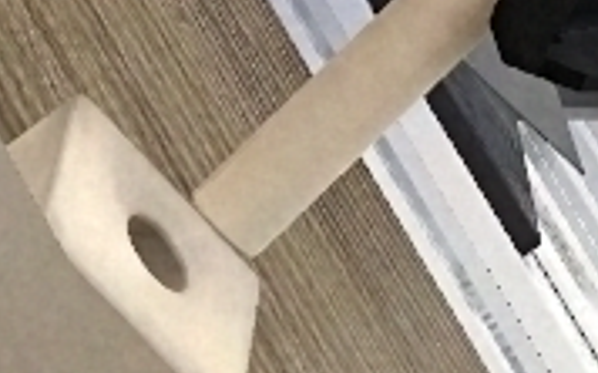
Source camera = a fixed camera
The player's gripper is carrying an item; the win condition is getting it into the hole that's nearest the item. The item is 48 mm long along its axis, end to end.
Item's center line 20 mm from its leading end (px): [359, 94]
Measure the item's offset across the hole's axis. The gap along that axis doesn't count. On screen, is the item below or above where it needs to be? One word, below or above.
below
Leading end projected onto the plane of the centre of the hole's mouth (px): [164, 268]
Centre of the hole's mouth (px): [159, 251]
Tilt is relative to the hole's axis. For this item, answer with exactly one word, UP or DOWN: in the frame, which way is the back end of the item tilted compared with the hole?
UP
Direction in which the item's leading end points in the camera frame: [-0.71, 0.69, 0.14]
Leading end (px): [221, 227]
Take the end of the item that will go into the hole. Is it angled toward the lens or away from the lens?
Toward the lens
